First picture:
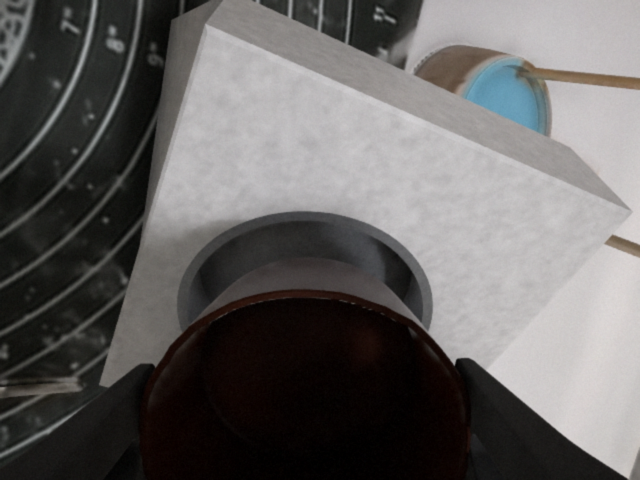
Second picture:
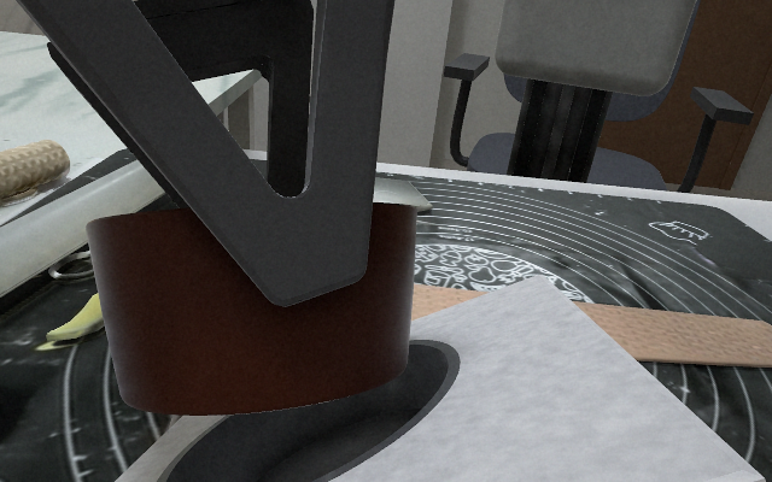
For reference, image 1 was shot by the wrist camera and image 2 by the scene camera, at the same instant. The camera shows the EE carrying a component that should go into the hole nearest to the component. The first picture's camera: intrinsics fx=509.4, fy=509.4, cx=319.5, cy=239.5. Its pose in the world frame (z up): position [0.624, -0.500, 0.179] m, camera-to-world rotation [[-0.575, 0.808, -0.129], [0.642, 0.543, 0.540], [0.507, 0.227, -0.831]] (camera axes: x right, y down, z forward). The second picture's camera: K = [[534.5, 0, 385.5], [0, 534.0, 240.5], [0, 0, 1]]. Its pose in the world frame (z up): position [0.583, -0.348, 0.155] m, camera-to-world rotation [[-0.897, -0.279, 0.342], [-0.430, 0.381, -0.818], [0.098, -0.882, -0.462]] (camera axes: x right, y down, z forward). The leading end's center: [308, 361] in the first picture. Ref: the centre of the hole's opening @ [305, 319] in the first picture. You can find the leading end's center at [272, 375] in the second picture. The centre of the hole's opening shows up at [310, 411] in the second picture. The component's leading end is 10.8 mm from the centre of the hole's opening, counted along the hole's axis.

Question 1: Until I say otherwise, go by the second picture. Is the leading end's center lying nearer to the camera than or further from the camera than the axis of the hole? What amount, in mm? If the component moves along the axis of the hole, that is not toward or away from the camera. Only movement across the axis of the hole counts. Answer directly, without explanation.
1 mm nearer
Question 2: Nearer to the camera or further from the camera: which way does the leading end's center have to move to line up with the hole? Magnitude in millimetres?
1 mm further
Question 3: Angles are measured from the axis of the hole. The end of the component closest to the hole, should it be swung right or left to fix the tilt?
It should be swung right.
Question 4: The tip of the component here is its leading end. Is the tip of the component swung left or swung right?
It's swung left.
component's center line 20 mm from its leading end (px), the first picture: [307, 409]
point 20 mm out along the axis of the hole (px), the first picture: [304, 379]
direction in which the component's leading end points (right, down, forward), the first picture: [0.00, -0.27, 0.96]
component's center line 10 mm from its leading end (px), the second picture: [269, 326]
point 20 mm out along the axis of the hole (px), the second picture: [273, 324]
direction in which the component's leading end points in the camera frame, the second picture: [0.07, 1.00, -0.02]
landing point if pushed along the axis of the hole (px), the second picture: [292, 422]
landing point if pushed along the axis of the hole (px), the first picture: [309, 330]
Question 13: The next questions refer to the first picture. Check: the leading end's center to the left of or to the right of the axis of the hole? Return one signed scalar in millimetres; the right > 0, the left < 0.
1
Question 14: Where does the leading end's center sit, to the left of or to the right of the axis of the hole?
right
